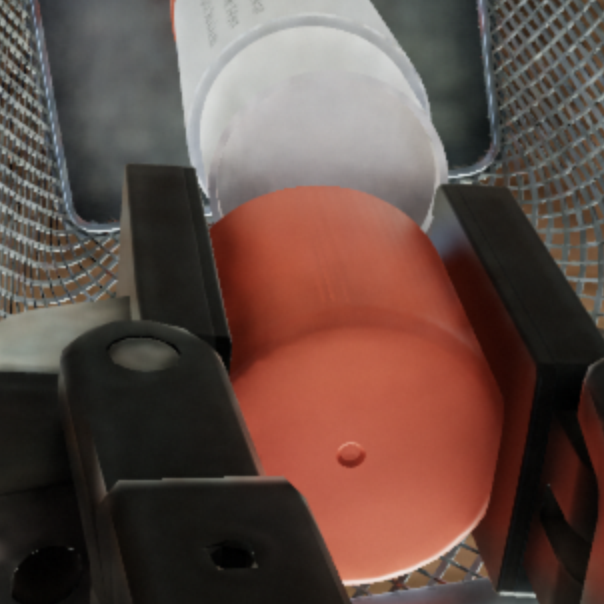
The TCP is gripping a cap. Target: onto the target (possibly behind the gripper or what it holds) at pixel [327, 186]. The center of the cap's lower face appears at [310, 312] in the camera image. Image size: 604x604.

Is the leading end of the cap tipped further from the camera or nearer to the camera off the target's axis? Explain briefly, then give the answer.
If it were straight, the cap would be seen about 22° from end-on
It's seen about 28° from end-on
Its rear end leans 28 - 22 = 6° further from the camera, so its leading end points nearer to the camera
=> nearer

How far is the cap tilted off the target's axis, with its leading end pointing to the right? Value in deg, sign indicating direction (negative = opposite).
0

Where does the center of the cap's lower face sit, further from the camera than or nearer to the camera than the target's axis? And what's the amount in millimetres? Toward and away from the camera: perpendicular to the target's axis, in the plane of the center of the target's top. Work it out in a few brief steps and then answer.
Leading end at [310, 312], target at [327, 186]
Gap along the axis ≈ 4.1 mm
Pushed straight on, it lands at [305, 297]
Its miss has a component of 100.1 px further from the camera
Scale that way ≈ 9.71 px/mm
Offset = 100.1 / 9.71 = 10.3 mm
=> 10.3 mm further
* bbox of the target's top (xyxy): [208, 70, 447, 297]
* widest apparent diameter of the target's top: 241 px
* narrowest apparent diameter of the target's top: 225 px
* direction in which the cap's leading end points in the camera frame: [0.01, -0.37, 0.93]
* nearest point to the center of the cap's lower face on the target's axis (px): [332, 198]
